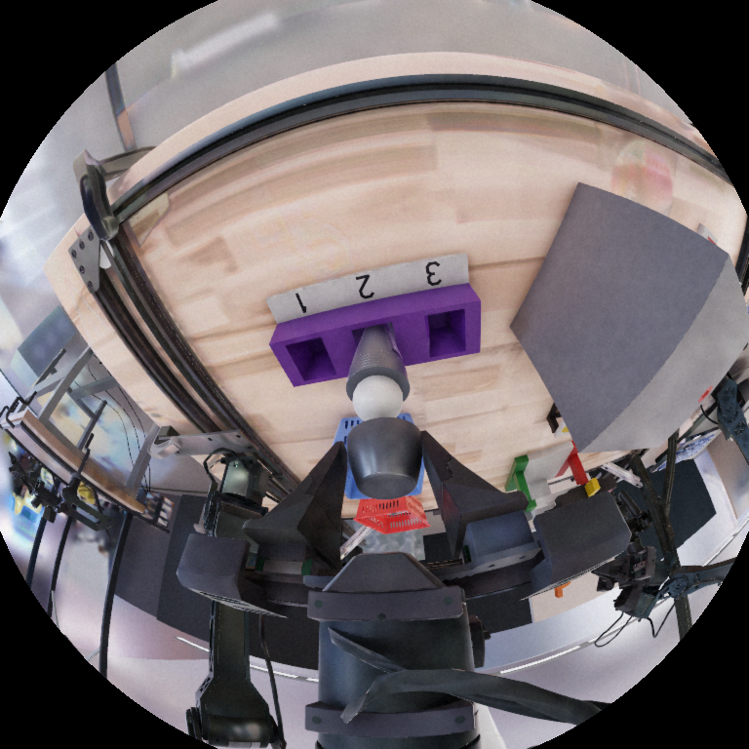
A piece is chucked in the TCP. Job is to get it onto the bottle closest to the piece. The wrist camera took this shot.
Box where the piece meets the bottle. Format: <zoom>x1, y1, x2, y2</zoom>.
<zoom>290, 370, 430, 510</zoom>
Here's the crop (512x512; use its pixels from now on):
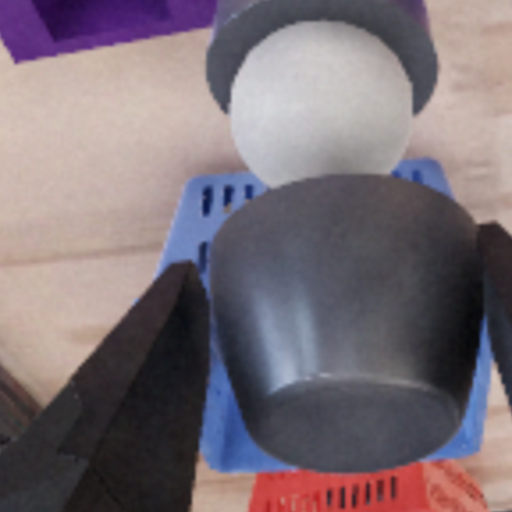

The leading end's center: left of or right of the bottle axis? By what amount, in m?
0.0030 m right

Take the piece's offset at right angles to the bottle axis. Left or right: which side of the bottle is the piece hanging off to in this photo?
right

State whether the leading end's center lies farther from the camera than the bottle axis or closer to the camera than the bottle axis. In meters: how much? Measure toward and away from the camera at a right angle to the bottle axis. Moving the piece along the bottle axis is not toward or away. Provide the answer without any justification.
0.0000 m

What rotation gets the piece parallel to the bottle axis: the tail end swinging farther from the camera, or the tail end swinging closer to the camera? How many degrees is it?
5.2 deg farther

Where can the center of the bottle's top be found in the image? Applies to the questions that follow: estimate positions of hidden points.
[324, 183]

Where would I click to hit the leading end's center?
[346, 264]

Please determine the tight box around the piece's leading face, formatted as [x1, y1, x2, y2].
[208, 171, 484, 339]

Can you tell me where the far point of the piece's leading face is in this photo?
[349, 339]

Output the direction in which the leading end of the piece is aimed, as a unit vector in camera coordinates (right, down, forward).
[-0.03, -0.62, 0.78]

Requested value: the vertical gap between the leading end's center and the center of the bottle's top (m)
0.0167

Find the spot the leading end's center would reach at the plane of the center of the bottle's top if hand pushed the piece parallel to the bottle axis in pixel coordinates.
[341, 182]

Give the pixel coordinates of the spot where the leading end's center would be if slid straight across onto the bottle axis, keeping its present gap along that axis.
[327, 265]
